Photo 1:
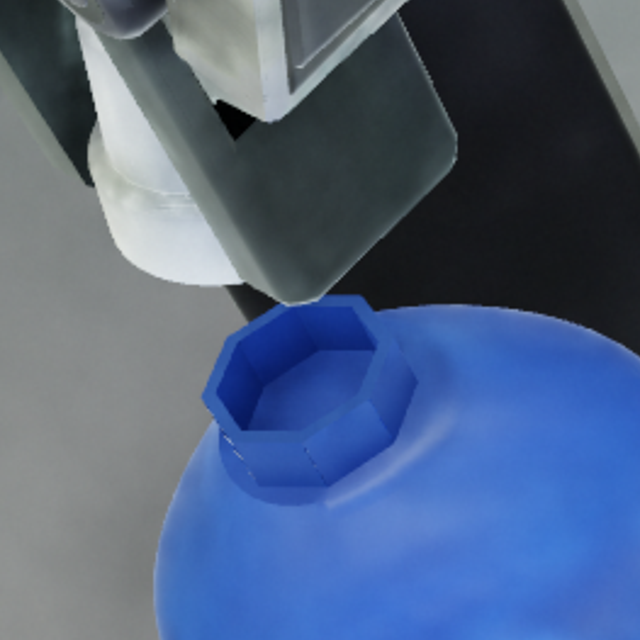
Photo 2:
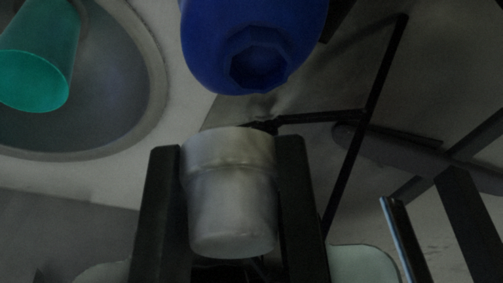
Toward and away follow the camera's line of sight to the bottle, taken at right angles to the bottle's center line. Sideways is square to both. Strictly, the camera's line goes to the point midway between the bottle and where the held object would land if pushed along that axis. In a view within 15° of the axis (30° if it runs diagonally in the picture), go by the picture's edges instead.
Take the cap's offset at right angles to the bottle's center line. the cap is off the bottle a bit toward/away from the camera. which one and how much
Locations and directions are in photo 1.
toward, 7.4 mm
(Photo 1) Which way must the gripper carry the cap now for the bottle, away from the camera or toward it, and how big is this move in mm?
Away from the camera, 7.4 mm.
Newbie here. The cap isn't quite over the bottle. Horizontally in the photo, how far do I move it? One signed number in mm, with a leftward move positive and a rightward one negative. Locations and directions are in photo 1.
+4.3 mm
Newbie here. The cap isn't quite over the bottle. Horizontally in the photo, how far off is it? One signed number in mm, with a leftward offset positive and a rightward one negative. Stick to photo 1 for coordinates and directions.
-4.3 mm
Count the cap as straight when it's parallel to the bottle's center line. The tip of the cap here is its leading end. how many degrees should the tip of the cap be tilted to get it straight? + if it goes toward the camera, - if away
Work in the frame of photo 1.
-2.1°
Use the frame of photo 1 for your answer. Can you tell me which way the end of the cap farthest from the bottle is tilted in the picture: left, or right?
Right
